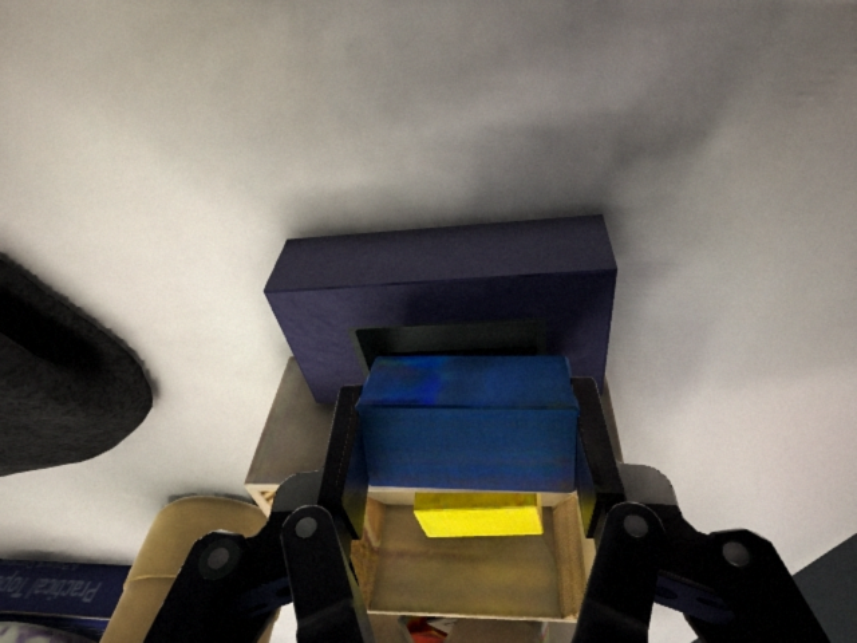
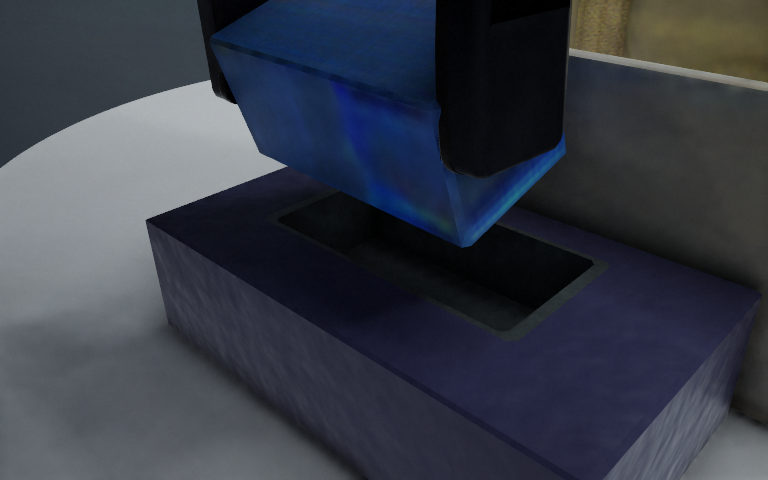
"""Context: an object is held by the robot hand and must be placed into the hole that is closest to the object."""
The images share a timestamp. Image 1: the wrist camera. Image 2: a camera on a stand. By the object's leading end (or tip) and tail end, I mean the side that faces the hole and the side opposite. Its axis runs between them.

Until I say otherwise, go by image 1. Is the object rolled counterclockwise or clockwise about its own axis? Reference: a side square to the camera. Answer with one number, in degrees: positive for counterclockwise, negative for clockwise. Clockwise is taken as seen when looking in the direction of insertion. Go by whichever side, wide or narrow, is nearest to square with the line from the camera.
7
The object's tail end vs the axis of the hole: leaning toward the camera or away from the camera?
toward
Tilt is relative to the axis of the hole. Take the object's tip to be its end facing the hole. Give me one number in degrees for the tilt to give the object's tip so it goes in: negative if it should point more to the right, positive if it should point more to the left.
+3°
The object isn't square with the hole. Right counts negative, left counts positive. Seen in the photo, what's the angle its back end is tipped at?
3°
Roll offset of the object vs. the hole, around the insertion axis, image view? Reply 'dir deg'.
cw 2
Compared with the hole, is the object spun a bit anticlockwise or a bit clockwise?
clockwise
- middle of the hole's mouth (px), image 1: (449, 355)
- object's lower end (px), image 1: (471, 394)
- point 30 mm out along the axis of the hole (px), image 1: (444, 429)
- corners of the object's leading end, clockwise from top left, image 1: (375, 355), (569, 354), (565, 432), (385, 429)
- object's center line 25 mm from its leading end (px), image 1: (466, 444)
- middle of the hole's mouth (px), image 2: (424, 239)
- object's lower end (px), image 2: (398, 153)
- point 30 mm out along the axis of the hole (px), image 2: (424, 93)
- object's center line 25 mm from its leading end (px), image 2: (365, 38)
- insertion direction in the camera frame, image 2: [0.03, 0.87, 0.49]
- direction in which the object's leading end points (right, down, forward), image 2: [0.25, 0.71, 0.65]
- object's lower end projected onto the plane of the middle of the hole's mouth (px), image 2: (400, 225)
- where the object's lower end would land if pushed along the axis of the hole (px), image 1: (472, 357)
